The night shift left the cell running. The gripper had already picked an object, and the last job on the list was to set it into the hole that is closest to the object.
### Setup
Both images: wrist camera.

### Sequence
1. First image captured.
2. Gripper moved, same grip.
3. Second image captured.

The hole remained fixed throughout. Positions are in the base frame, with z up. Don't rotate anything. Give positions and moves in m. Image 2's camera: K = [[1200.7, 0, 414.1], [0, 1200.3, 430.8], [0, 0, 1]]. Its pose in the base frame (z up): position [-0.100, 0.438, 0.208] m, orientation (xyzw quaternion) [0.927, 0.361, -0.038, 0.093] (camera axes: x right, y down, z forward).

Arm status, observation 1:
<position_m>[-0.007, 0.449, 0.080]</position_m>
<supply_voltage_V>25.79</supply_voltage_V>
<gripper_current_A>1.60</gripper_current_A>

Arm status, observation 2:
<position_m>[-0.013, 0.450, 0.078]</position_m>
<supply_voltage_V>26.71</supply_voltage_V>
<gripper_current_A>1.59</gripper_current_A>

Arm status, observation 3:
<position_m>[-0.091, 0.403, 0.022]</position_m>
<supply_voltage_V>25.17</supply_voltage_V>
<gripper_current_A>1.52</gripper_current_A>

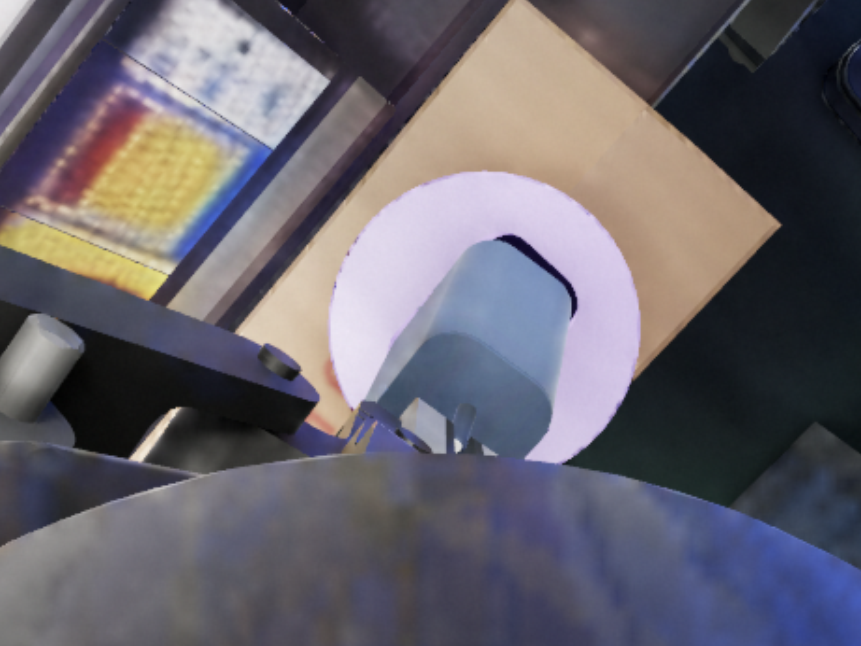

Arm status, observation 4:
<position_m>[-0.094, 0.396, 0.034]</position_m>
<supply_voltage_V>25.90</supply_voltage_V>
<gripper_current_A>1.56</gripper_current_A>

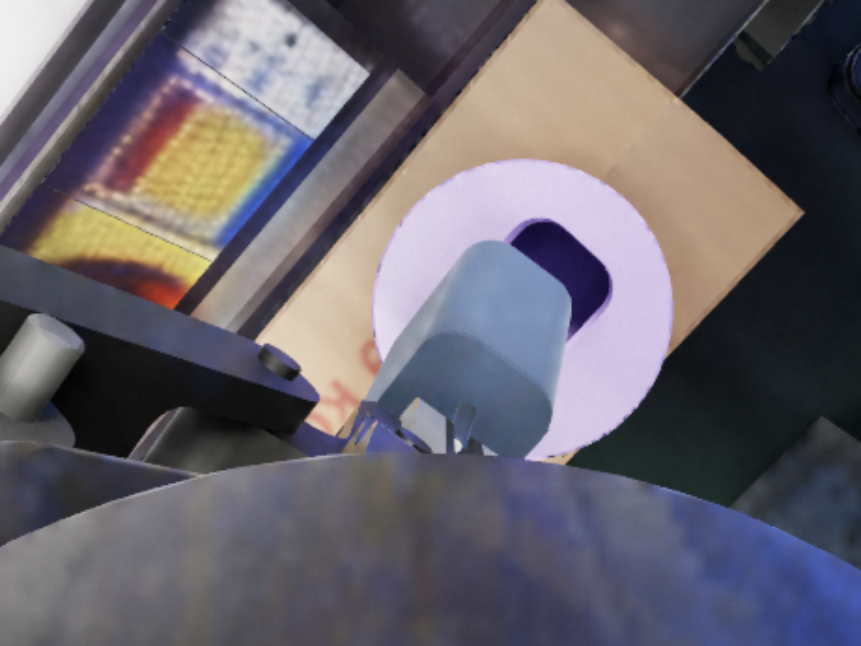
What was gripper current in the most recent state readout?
1.56 A
